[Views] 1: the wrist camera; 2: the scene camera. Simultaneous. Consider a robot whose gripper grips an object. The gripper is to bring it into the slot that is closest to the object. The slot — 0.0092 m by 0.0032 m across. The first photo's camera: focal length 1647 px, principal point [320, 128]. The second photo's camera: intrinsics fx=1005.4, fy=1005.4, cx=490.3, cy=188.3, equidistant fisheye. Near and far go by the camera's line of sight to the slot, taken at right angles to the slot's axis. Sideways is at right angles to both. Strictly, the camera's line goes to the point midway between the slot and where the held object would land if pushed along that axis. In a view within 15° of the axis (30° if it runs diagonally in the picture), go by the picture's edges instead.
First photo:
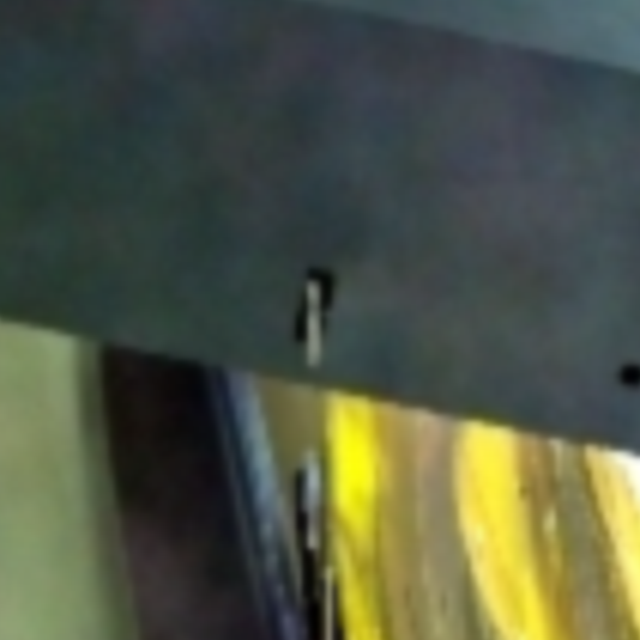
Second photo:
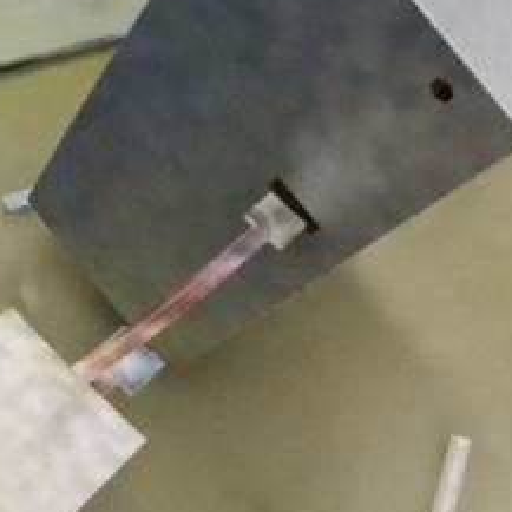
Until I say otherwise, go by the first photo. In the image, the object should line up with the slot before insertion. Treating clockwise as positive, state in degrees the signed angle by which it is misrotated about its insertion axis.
-12°
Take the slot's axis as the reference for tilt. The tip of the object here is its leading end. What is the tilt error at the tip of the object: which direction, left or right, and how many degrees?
Left, 5°
